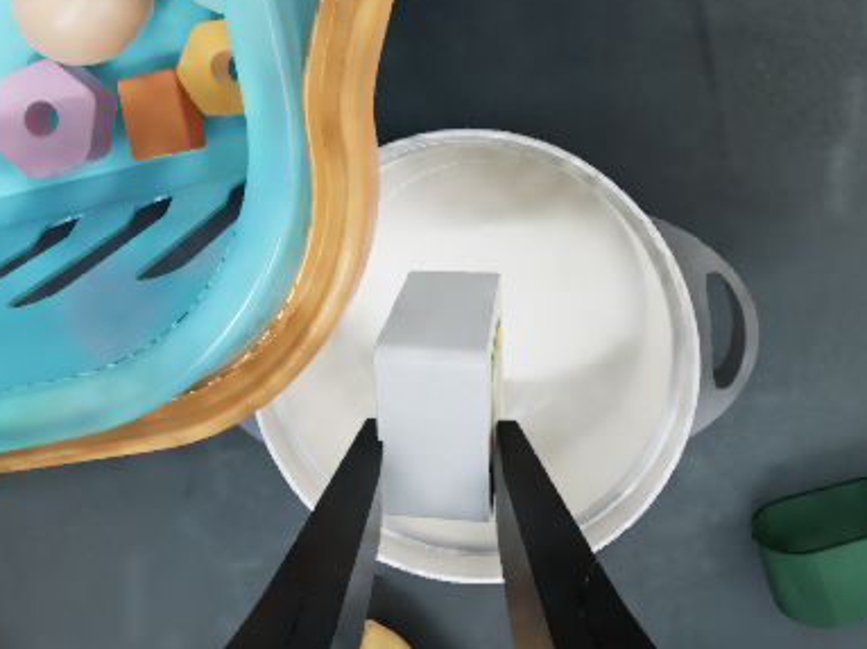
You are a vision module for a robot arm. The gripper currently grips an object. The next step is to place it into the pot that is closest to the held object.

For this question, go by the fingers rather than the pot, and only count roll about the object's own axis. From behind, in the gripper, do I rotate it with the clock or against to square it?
with
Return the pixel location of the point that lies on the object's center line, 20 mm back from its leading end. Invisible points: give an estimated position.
x=445, y=389
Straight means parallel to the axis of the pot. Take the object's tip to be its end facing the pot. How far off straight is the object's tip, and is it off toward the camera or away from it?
11°, toward the camera
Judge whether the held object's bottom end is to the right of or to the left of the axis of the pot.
Left
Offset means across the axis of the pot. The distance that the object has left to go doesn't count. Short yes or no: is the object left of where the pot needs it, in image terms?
Yes
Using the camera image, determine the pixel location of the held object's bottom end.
x=458, y=339
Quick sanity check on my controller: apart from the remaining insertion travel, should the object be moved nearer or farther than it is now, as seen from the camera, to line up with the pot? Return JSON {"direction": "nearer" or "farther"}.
{"direction": "farther"}
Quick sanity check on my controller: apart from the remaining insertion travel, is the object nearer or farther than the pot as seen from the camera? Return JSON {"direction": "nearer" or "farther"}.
{"direction": "nearer"}
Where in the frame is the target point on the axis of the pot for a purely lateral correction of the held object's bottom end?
x=462, y=372
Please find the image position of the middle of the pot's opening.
x=466, y=357
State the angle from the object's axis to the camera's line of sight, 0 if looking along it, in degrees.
31°
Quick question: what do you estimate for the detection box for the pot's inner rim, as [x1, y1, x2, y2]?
[251, 136, 693, 576]
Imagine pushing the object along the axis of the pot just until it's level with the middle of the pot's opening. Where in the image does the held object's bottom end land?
x=461, y=326
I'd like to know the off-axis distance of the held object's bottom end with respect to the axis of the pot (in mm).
8 mm
